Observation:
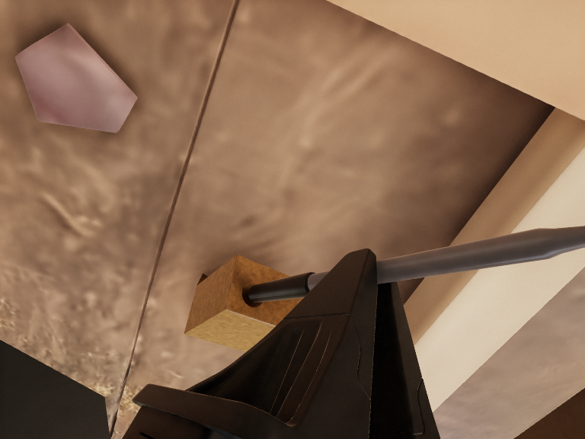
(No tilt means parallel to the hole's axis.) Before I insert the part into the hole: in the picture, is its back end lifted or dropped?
Dropped
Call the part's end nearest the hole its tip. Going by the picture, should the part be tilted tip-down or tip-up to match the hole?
tip-down
